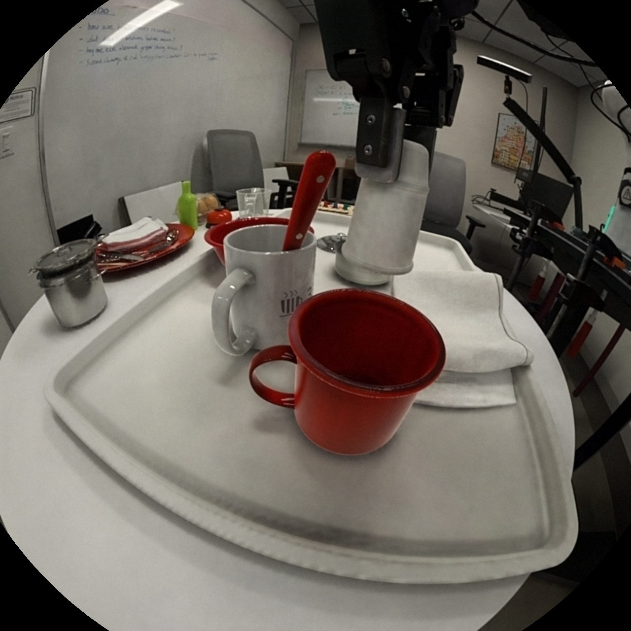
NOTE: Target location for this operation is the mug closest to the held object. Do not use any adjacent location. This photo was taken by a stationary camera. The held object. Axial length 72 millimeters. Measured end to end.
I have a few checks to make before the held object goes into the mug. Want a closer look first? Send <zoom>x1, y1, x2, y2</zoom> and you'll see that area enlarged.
<zoom>180, 80, 540, 440</zoom>
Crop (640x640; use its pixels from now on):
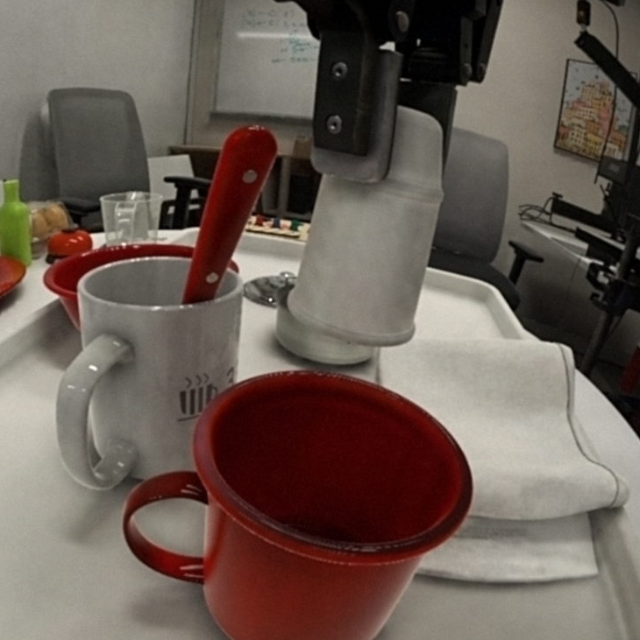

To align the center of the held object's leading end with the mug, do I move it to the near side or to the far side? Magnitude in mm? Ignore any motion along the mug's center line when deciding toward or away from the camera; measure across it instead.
Near side, 33.6 mm

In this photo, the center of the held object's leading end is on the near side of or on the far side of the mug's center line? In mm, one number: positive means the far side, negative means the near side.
33.6

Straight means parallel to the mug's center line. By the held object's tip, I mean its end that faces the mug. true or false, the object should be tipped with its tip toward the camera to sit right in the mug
true
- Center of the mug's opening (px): (340, 440)
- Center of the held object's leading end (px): (351, 315)
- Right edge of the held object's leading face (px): (413, 333)
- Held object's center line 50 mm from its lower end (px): (384, 174)
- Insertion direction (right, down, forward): [-0.08, 0.81, 0.57]
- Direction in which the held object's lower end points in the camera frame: [-0.12, 0.79, 0.61]
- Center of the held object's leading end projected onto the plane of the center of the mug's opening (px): (336, 386)
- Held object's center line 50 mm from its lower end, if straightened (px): (376, 172)
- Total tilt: 4°
